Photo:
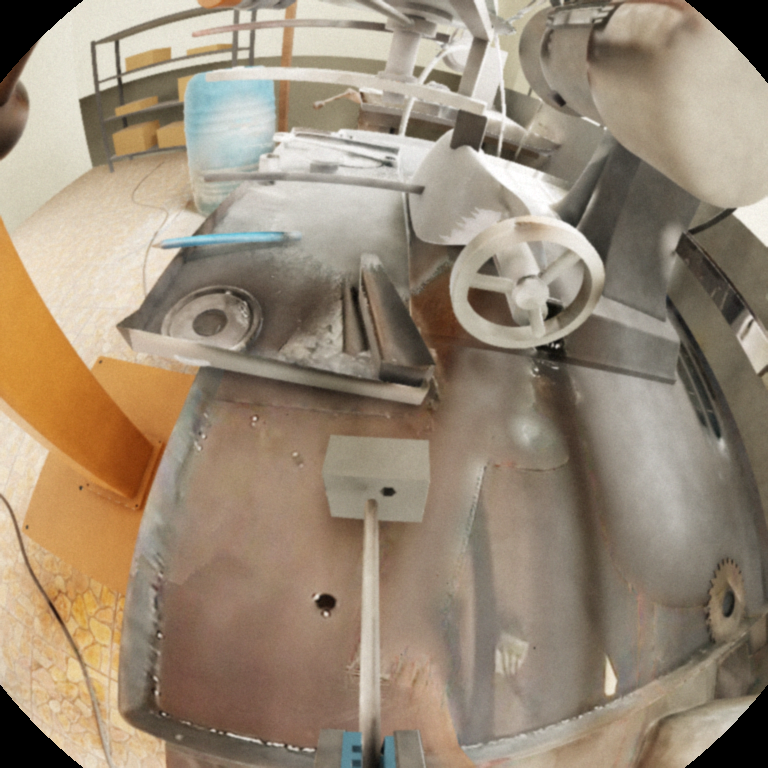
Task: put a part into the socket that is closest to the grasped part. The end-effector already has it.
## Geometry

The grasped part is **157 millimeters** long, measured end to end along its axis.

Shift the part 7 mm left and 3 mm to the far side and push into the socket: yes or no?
No. That move goes the wrong way. Swing the part's back end 4.1° left and 11.3° to the far side, pivoting on its leading end. Move the part 7 mm right and 3 mm to the far side. Then guide it straight in.
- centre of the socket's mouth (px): [387, 491]
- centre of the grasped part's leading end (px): [371, 503]
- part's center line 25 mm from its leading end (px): [370, 552]
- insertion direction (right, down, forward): [0.07, -0.61, 0.79]
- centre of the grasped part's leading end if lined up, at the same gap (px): [386, 508]
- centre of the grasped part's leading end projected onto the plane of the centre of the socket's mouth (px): [373, 486]
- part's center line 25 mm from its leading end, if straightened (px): [365, 558]
